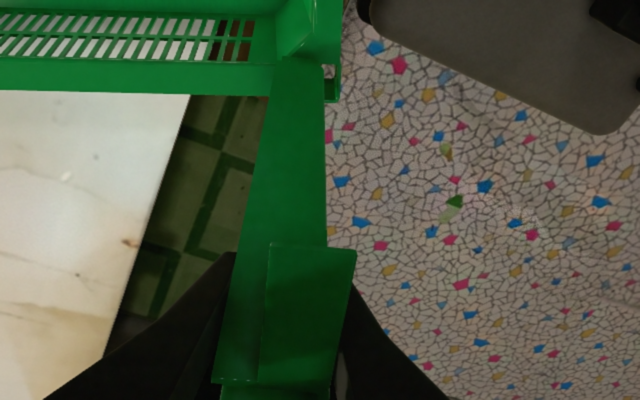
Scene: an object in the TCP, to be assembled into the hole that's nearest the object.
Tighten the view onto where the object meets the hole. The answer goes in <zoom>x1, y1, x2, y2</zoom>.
<zoom>240, 20, 390, 170</zoom>
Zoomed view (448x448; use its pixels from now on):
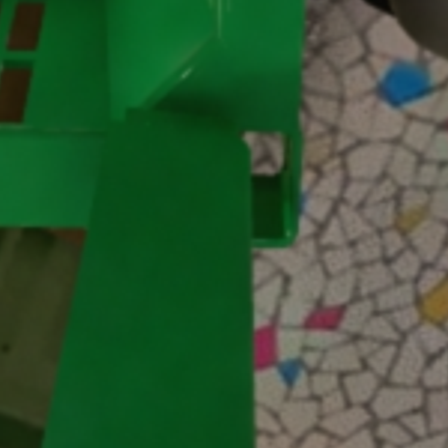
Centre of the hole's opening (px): [234, 186]
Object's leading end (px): [177, 166]
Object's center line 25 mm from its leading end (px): [170, 236]
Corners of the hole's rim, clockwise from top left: [178, 130], [293, 133], [288, 240], [177, 237]
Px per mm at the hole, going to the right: 7.0
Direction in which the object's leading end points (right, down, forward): [0.00, -0.55, 0.83]
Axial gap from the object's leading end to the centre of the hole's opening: 2 mm
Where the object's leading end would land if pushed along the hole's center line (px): [177, 160]
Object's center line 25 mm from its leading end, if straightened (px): [172, 238]

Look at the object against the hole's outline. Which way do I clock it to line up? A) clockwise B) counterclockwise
B

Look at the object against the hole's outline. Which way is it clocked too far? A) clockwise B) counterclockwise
A

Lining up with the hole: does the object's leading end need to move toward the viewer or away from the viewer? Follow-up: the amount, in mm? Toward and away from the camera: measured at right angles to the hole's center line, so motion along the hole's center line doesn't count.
Away, 4 mm

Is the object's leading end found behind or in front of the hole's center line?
In front
